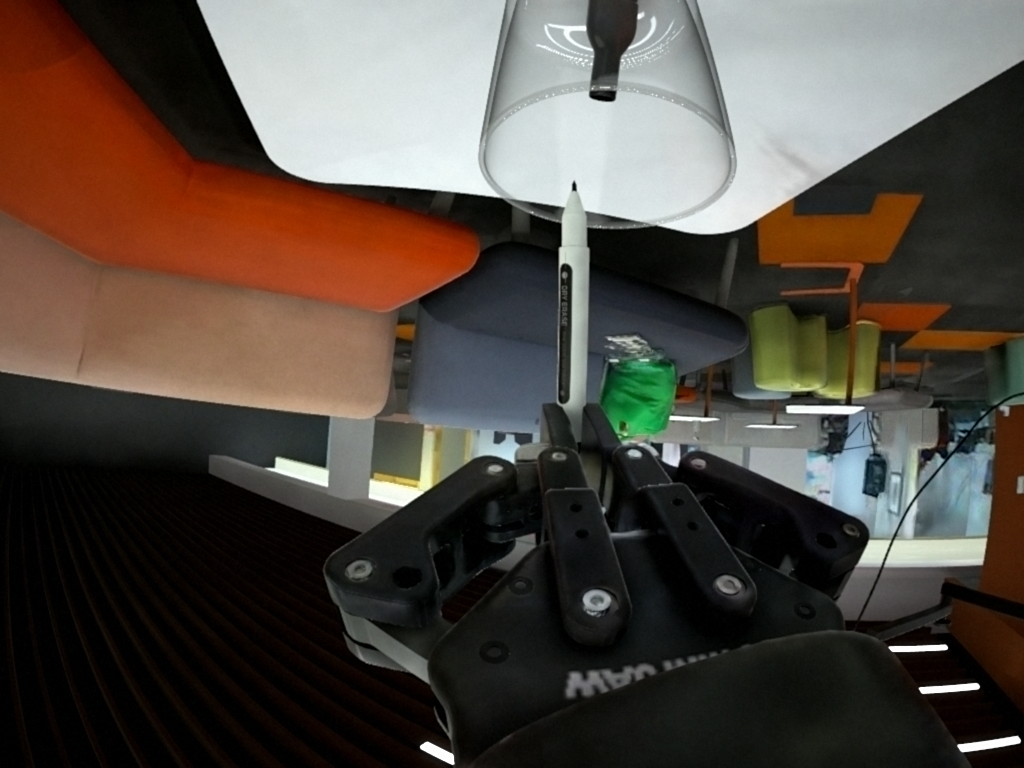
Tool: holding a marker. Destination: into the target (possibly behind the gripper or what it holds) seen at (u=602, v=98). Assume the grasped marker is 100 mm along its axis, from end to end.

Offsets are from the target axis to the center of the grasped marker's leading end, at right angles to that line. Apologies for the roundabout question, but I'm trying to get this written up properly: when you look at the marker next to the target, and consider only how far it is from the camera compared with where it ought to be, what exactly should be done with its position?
Move it farther from the camera
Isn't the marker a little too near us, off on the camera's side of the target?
Yes
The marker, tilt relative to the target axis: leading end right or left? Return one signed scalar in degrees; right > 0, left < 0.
-8
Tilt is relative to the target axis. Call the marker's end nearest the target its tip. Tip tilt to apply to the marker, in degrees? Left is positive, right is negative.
-8°
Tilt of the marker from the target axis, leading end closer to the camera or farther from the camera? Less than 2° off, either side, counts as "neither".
Farther
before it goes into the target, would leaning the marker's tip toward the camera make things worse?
no
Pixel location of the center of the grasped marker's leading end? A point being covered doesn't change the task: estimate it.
(574, 179)
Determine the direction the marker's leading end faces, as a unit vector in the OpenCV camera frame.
[0.01, -0.99, -0.15]
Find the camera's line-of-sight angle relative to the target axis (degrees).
76°
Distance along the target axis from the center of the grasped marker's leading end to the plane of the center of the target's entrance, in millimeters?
33.8 mm
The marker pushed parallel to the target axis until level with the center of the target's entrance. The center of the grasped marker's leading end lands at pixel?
(585, 92)
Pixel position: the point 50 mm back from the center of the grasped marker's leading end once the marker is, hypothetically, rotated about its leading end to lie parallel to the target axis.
(555, 310)
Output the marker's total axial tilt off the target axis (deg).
15°
